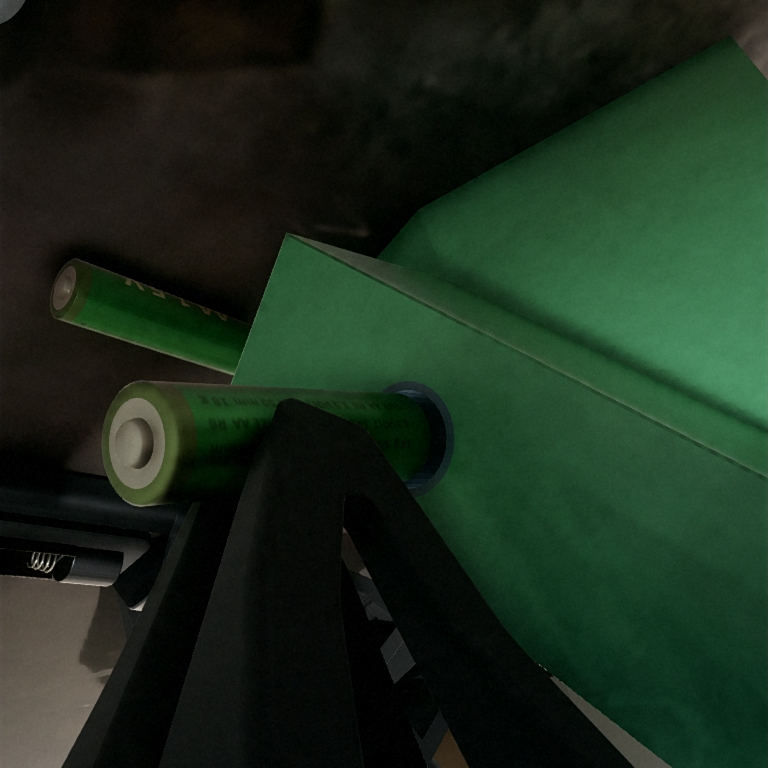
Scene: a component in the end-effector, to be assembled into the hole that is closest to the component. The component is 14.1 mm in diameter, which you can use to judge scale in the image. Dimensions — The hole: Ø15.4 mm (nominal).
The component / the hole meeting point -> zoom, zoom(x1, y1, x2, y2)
zoom(120, 230, 520, 630)
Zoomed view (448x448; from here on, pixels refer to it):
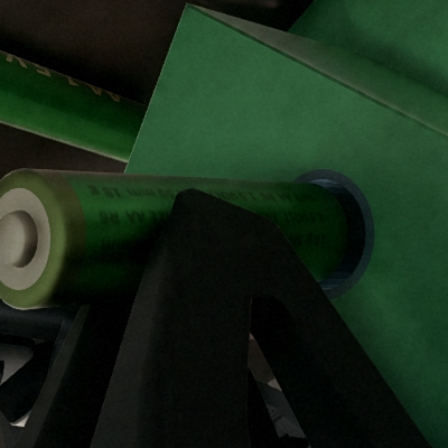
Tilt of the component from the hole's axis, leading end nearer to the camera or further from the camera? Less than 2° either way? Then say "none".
none
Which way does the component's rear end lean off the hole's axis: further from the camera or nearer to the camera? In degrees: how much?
Nearer, 1°
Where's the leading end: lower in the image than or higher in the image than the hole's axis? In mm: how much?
Higher, 0.1 mm
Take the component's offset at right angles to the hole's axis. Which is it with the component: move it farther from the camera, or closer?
Move it closer to the camera, 1.6 mm.
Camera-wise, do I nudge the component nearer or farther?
nearer
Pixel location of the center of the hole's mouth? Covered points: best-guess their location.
[320, 234]
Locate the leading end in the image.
[309, 233]
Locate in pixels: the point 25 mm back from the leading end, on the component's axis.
[184, 235]
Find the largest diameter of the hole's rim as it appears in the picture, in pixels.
110 px
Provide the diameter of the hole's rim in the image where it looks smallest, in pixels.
88 px
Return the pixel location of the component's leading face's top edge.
[310, 182]
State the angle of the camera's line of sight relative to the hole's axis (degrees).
37°
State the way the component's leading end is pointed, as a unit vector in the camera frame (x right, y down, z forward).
[0.61, 0.04, 0.79]
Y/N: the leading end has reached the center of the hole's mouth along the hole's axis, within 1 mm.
Yes
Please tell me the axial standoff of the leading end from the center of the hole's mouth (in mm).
0.4 mm
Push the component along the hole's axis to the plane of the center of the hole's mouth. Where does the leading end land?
[311, 233]
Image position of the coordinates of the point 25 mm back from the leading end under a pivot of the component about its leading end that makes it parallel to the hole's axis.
[182, 228]
